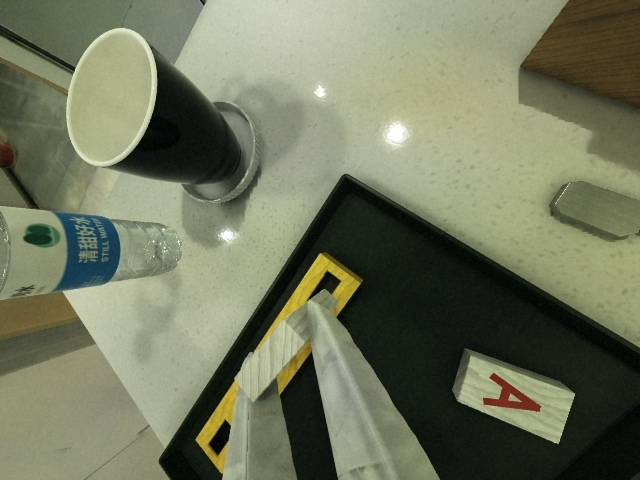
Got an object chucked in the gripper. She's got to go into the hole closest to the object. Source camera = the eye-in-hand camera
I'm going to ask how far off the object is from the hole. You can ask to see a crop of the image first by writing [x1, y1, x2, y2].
[240, 240, 400, 400]
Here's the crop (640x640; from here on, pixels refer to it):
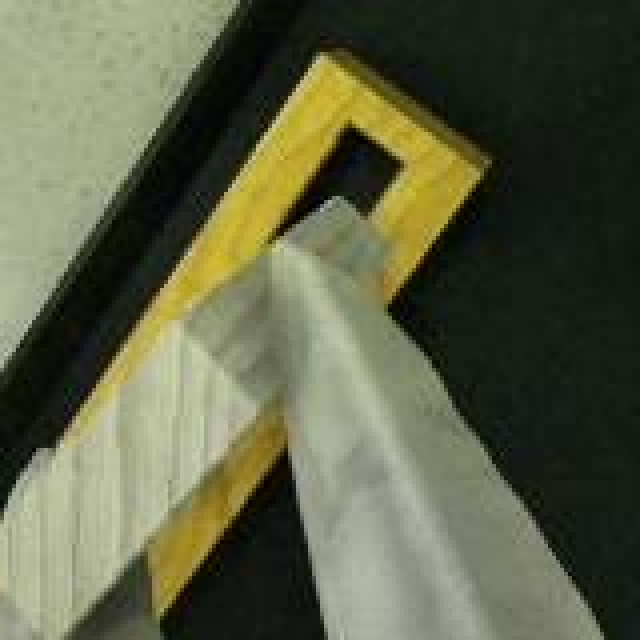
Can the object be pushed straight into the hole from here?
Not yet. Turn the object 5 degrees counterclockwise, as seen from its rear end. Shift the object 7.1 mm left and 4.2 mm up in the image. Then guide it straight in.
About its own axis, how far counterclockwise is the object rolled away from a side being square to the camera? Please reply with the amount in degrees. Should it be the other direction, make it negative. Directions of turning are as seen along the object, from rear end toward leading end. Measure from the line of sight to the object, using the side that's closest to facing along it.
4
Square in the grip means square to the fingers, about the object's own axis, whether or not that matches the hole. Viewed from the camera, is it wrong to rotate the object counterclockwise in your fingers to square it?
Yes
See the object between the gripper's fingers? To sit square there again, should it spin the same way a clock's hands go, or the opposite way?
It should spin the same way as a clock's hands, by 12°.
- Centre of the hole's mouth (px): (327, 214)
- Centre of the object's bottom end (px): (301, 297)
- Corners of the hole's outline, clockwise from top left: (348, 120), (406, 164), (306, 306), (252, 260)
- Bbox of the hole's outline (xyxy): [252, 120, 406, 306]
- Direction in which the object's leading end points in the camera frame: [0.30, 0.02, 0.95]
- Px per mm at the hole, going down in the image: 5.0
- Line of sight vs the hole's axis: 22 degrees
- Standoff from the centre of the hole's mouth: 37.0 mm
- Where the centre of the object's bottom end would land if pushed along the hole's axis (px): (361, 237)
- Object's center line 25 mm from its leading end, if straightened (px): (238, 359)
